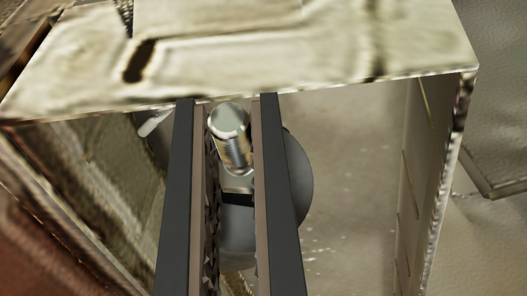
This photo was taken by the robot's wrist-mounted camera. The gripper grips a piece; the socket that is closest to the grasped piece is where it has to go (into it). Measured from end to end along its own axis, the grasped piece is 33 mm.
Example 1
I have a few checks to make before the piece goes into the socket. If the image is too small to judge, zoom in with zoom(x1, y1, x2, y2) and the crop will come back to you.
zoom(140, 70, 280, 210)
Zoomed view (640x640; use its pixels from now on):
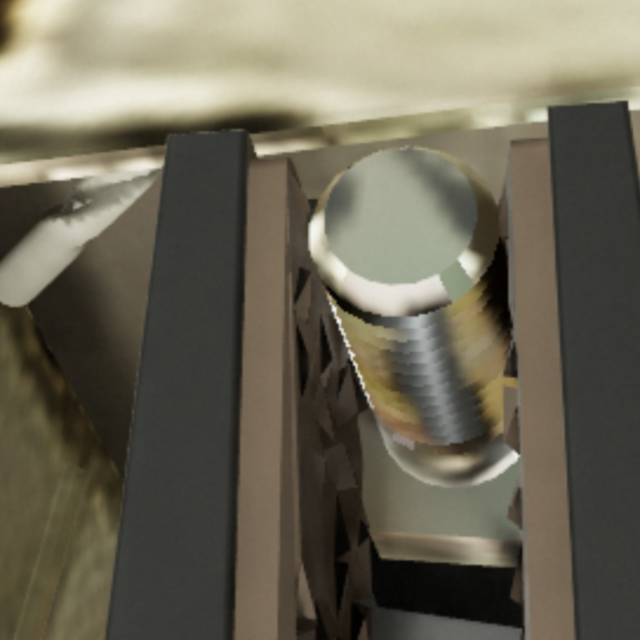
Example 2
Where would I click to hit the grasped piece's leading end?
[467, 450]
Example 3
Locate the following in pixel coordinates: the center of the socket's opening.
[469, 495]
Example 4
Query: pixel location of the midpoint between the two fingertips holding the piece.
[428, 260]
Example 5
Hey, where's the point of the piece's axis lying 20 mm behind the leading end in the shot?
[431, 325]
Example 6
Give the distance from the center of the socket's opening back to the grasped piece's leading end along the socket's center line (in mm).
8
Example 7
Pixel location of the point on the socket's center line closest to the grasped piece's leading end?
[482, 455]
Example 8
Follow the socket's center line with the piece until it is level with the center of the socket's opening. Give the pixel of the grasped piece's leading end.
[455, 490]
